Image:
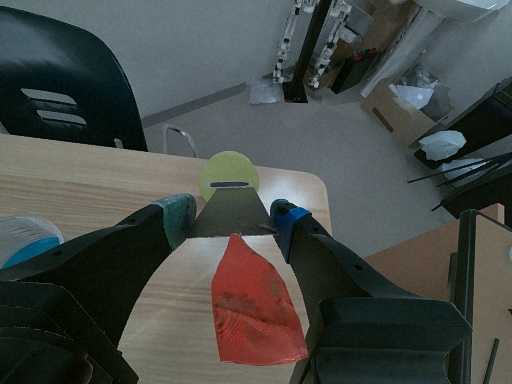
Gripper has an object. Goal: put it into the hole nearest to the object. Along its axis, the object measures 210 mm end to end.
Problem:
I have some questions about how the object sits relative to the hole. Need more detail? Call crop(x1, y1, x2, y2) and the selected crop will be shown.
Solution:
crop(160, 150, 330, 320)
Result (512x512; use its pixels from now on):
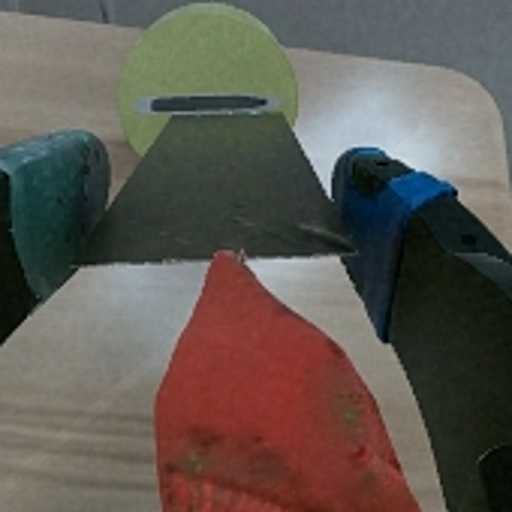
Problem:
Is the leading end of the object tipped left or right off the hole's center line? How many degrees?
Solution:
0°
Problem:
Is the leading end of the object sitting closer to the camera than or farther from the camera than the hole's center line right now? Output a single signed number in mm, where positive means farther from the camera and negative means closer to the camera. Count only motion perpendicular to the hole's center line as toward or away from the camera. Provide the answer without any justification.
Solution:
-0.9
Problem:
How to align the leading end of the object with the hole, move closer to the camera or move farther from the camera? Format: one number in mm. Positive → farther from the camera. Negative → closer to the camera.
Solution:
0.9
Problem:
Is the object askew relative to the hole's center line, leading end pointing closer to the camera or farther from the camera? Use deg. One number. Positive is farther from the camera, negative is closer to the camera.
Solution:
8
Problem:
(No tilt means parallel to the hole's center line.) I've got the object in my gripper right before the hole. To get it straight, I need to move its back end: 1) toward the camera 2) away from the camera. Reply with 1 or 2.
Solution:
2
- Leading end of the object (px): (227, 114)
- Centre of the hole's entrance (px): (209, 103)
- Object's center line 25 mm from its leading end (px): (228, 124)
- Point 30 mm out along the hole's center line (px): (208, 123)
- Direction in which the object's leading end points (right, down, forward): [-0.11, -0.16, 0.98]
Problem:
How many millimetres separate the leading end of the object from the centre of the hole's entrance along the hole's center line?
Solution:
Can't tell exactly at this size: roughly 4 to 31 mm. A closer look would help.
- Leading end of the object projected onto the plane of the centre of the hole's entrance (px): (227, 101)
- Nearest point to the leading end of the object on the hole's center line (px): (208, 116)
